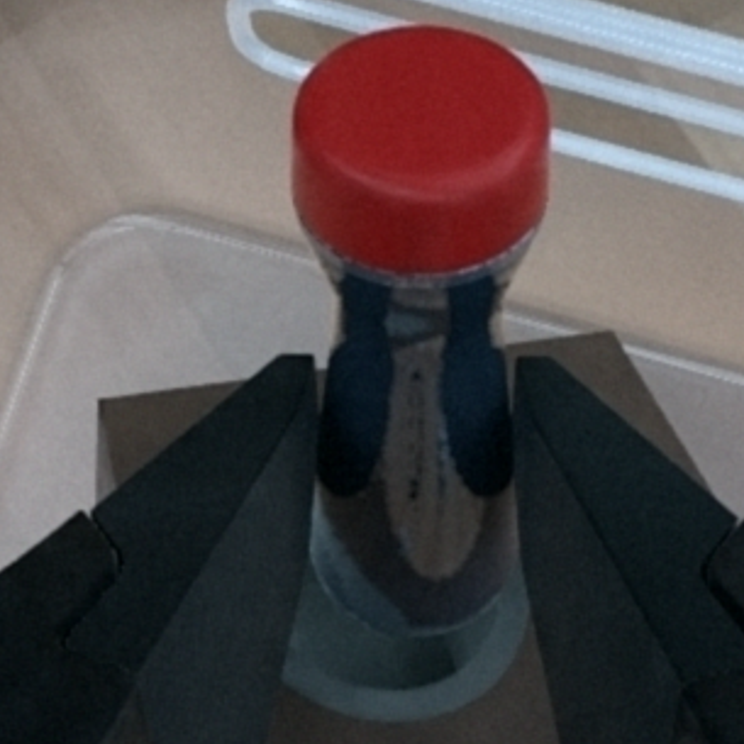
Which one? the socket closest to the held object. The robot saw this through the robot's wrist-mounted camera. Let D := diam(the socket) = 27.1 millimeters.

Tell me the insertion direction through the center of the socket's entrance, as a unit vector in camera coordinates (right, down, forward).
[-0.17, 0.73, 0.66]
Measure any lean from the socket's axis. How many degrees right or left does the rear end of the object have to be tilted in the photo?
8° right.
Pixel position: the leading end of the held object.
[413, 539]
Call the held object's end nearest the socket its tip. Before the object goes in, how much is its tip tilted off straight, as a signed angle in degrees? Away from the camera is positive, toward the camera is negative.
+9°
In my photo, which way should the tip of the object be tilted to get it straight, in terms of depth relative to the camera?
Toward the camera
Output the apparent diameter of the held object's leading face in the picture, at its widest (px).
207 px
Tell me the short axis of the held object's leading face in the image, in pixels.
187 px
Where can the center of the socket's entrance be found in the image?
[380, 575]
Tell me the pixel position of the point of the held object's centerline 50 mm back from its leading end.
[418, 226]
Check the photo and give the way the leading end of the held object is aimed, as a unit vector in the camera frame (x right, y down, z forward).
[0.01, 0.65, 0.76]
